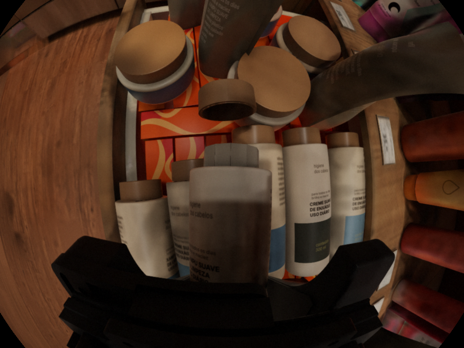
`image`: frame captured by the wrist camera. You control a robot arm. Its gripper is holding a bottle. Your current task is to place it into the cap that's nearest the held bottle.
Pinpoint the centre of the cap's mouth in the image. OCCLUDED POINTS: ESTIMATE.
(227, 113)

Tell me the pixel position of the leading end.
(231, 150)

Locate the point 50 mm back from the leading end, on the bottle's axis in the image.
(230, 219)

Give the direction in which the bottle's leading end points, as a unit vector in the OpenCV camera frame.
[0.02, -1.00, 0.10]

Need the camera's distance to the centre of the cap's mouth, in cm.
14.8 cm

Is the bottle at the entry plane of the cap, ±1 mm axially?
No

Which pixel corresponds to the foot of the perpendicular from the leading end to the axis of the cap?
(230, 151)

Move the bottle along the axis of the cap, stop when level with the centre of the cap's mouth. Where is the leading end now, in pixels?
(228, 110)

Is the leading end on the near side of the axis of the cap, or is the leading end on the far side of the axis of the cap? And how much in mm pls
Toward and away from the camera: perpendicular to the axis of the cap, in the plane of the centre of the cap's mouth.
Can't tell exactly from this view: probably between 14.0 mm to the near side and 4.0 mm to the near side. I'd look again from closer, or from another side.

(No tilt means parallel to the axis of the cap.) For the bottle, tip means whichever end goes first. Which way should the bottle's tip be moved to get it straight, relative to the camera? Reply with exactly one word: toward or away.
toward

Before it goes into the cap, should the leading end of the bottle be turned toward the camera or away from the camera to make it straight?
toward

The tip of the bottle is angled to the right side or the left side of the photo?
It is angled to the right side.
